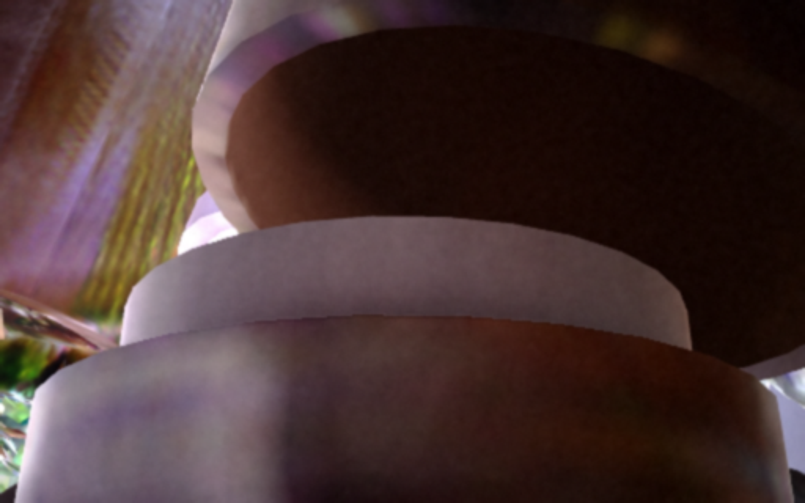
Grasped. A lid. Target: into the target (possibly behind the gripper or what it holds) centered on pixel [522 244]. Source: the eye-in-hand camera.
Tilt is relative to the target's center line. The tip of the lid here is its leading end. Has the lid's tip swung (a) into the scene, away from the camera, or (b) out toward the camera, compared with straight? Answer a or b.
b
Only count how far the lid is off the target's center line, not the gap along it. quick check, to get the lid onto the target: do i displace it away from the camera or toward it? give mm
toward the camera, 10.8 mm
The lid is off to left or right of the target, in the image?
Left
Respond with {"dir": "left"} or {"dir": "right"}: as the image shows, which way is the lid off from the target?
{"dir": "left"}
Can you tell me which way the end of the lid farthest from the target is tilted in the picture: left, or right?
Right
